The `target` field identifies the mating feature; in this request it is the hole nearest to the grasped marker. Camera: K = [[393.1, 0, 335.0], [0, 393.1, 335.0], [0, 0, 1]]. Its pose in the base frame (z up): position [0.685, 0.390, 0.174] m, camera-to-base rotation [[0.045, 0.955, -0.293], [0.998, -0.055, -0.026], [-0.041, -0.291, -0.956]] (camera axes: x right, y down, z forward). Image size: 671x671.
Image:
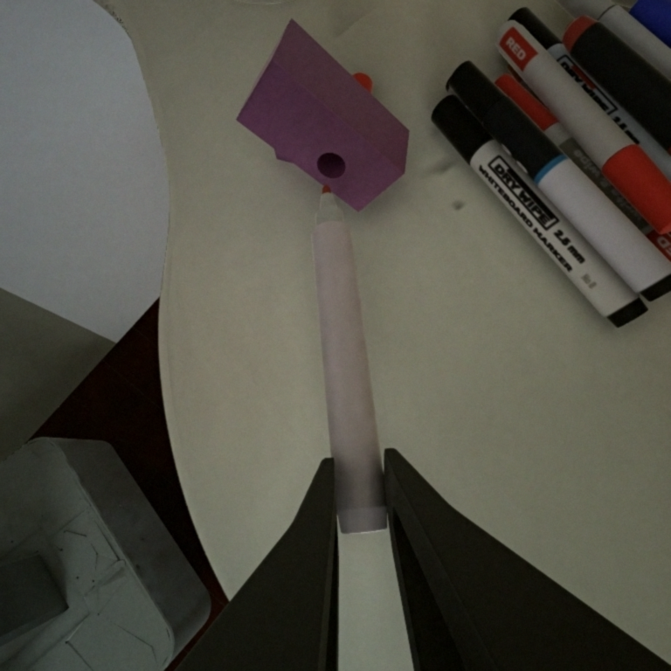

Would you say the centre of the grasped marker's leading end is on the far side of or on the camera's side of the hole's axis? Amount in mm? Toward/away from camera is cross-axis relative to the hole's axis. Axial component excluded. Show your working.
Leading end at [325, 185], hole at [331, 165]
Gap along the axis ≈ 13.1 mm
Pushed straight in, it lands at [331, 164]
Its miss has a component of 1.4 px towards the camera
Scale that way ≈ 2.09 px/mm
Offset = 1.4 / 2.09 = 0.7 mm
Answer: 0.7 mm to the camera's side

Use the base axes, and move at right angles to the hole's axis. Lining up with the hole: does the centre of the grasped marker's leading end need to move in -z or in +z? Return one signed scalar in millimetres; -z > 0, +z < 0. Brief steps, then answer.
Move right ≈ 0.2 mm, along [0.25, 0.94, -0.23]
Move away from the camera ≈ 0.7 mm, along [0.18, -0.27, -0.94]
z: 0.2 × -0.23 + 0.7 × -0.94 = -0.7 mm
Answer: 0.7

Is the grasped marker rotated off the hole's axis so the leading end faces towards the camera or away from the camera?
Towards

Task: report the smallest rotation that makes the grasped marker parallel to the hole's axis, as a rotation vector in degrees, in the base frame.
[2, -8, -14]

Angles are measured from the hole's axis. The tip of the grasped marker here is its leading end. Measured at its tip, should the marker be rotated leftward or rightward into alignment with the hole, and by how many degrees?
Rightward, 16°

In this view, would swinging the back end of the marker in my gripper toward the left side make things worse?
No

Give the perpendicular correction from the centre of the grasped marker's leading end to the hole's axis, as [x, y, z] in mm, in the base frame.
[0.2, 0.0, -0.7]

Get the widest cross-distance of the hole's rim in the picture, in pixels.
30

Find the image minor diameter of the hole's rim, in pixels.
25

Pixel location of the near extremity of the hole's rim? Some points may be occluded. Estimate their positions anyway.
[334, 153]

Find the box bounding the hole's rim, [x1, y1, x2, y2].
[317, 152, 345, 178]

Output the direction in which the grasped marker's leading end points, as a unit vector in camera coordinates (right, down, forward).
[-0.09, -0.91, 0.39]

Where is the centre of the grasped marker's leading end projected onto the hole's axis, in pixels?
[325, 186]

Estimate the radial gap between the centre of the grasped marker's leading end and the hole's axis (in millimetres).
0.7
